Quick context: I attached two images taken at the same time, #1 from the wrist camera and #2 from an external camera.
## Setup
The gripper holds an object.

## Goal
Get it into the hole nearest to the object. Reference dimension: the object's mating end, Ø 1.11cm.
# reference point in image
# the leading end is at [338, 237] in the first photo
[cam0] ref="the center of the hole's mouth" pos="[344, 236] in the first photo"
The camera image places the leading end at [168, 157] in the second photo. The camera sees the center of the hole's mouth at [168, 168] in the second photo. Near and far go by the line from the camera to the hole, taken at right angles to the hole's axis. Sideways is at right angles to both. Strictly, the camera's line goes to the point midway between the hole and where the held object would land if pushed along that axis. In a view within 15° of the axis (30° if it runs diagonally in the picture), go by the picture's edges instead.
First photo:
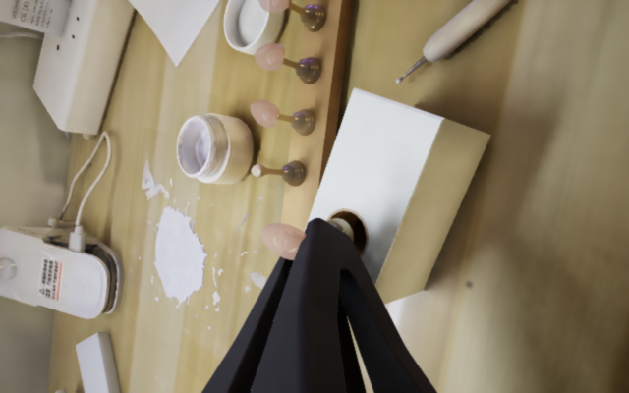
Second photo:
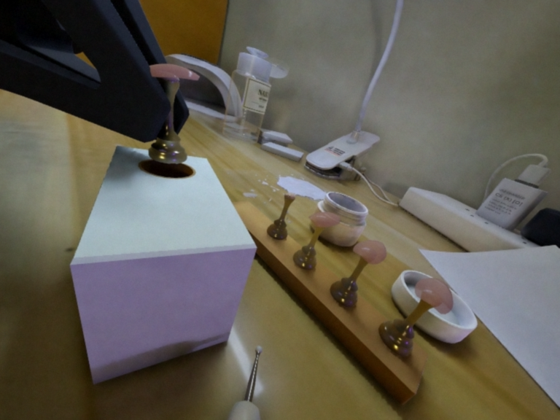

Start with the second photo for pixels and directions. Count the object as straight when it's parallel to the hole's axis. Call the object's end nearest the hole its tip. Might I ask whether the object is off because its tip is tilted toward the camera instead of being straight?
No
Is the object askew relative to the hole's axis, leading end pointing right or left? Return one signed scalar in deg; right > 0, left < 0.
3
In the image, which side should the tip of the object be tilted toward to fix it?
Left
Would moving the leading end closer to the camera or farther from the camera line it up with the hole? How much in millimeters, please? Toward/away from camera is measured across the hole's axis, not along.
farther, 0.2 mm
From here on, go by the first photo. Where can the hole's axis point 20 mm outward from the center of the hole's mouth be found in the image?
[301, 241]
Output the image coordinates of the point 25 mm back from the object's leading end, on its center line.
[283, 242]
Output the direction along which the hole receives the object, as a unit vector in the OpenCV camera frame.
[0.64, 0.01, 0.77]
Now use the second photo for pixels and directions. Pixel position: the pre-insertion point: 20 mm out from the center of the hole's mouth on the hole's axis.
[172, 105]
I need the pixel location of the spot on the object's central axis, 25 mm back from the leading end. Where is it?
[169, 69]
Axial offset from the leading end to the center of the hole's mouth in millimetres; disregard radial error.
3.9 mm
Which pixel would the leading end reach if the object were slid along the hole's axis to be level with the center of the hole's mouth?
[167, 168]
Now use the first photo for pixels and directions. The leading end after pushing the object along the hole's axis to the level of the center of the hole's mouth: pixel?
[345, 236]
